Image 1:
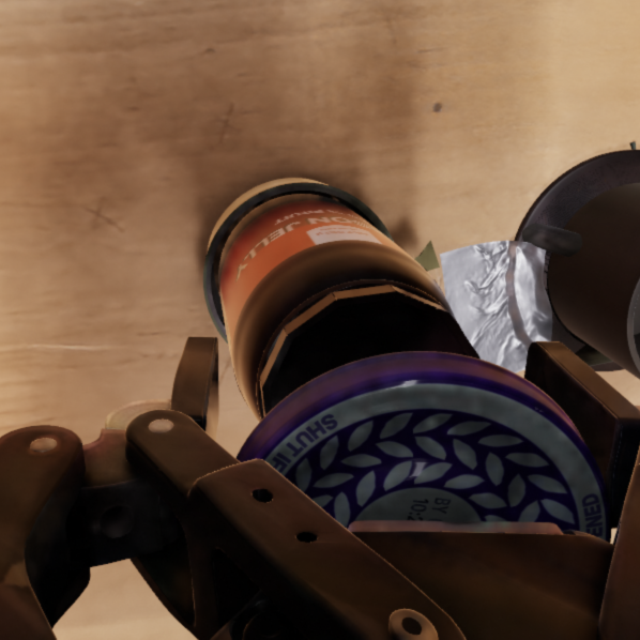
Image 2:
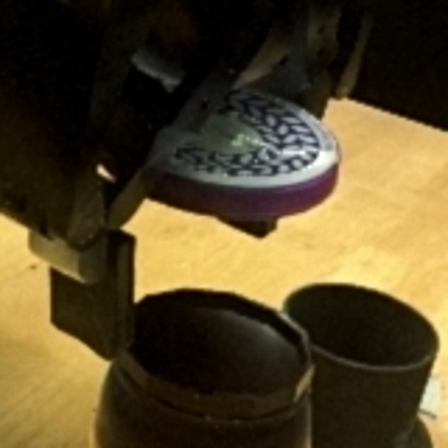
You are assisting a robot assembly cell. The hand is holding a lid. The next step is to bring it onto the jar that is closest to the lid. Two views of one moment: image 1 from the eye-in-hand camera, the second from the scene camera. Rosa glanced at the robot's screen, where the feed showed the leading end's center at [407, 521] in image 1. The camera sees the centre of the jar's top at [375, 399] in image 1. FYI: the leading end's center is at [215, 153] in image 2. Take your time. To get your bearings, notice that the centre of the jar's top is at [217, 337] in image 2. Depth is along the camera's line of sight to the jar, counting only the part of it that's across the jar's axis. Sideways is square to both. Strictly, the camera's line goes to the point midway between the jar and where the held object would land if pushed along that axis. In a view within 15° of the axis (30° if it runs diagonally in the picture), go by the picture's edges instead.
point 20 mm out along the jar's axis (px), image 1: [397, 437]
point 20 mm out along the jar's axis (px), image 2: [227, 280]
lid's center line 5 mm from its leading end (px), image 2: [218, 136]
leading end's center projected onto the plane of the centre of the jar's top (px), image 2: [183, 344]
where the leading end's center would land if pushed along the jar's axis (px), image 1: [336, 382]
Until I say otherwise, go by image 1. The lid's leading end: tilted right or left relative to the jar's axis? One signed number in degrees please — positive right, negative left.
5.8
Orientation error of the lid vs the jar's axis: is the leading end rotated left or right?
right
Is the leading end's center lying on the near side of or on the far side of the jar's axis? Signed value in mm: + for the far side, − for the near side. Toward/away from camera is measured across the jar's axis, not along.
-10
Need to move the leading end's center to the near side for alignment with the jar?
no
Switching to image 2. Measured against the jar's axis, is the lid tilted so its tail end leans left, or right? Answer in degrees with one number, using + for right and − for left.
-0.2
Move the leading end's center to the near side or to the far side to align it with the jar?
far side
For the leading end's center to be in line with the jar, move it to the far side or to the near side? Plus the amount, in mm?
far side, 7 mm
